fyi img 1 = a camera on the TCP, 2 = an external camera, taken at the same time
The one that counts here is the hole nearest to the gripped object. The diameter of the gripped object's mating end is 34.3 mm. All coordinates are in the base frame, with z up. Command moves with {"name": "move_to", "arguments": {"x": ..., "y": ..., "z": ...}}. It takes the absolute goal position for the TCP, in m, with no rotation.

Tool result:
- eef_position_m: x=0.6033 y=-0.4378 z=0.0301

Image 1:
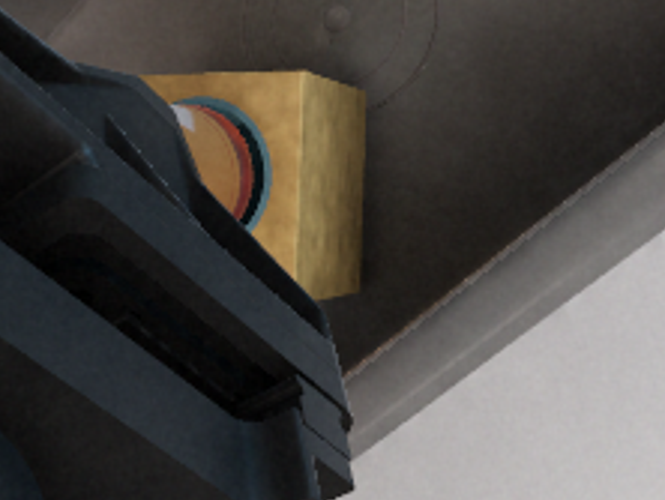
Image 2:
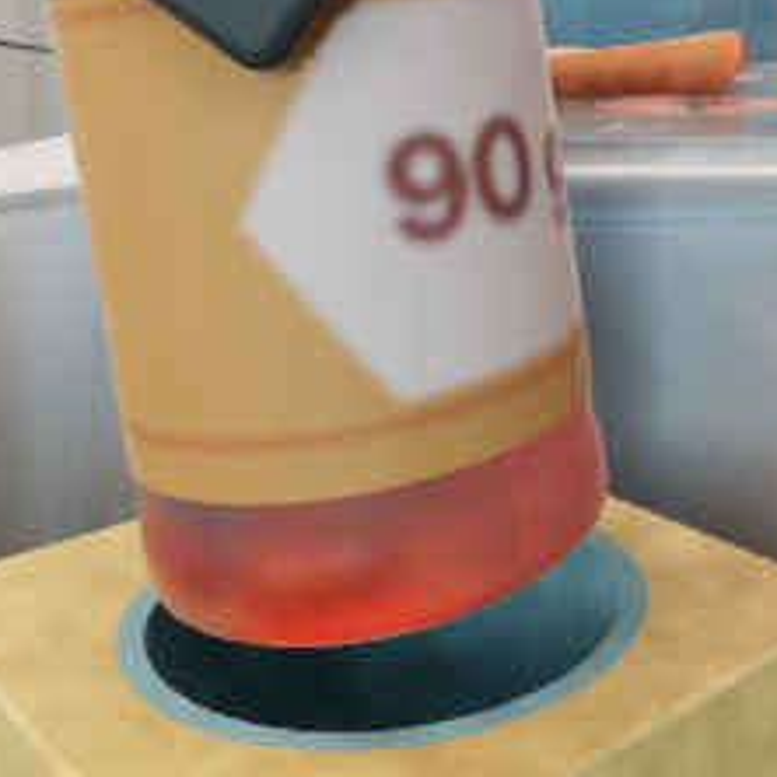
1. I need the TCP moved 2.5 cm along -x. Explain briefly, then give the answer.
Now at x=0.6033 y=-0.4378 z=0.0301
Move by x=-0.0250 y=0.0000 z=0.0000
x: 0.6033 - 0.0250 = 0.5783
y: -0.4378 + 0.0000 = -0.4378
z: 0.0301 + 0.0000 = 0.0301
=> {"name": "move_to", "arguments": {"x": 0.5783, "y": -0.4378, "z": 0.0301}}
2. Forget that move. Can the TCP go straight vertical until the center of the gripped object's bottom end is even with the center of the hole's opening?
{"name": "move_to", "arguments": {"x": 0.6033, "y": -0.4378, "z": 0.0256}}
